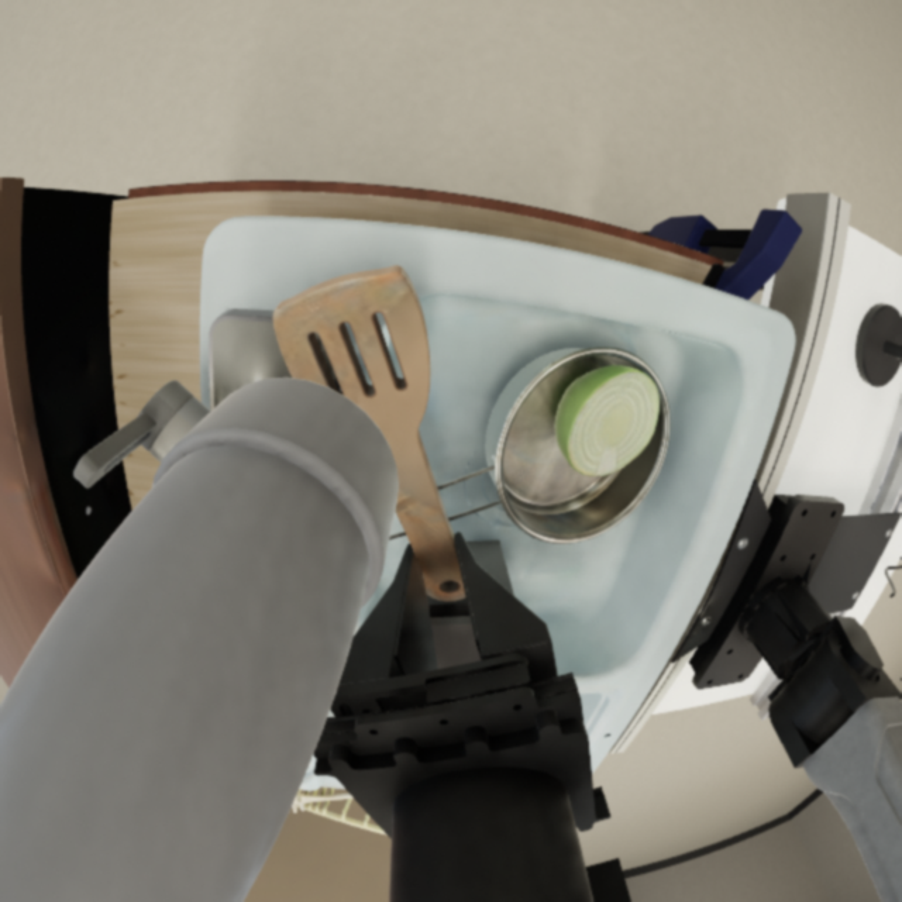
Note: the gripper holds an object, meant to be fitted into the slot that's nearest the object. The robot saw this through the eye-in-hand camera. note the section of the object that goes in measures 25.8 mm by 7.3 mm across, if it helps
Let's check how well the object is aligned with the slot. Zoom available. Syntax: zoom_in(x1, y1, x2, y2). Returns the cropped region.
zoom_in(330, 380, 600, 650)
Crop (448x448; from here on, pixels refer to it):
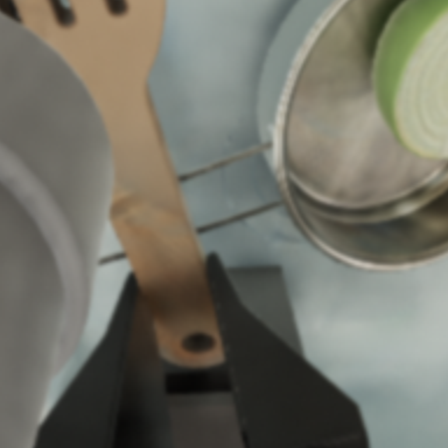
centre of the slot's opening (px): (211, 382)
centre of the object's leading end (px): (208, 357)
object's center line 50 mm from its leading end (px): (165, 251)
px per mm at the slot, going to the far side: 2.3
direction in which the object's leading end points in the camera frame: [0.22, 0.75, 0.62]
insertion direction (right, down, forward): [0.00, 0.92, 0.40]
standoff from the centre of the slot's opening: 5.8 mm
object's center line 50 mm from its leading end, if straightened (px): (209, 212)
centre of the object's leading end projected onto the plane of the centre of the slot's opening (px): (208, 371)

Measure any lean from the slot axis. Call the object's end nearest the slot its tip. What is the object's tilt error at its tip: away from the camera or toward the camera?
The tip is off by 16° away from the camera.

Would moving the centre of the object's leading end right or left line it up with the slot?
right

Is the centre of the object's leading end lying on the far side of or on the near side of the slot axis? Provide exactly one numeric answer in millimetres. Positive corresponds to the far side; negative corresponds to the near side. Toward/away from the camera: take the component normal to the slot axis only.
4.8

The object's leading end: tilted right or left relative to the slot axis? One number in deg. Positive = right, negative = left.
13

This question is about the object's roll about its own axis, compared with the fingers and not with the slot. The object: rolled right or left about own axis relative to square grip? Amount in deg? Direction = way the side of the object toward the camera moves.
left, 3 deg
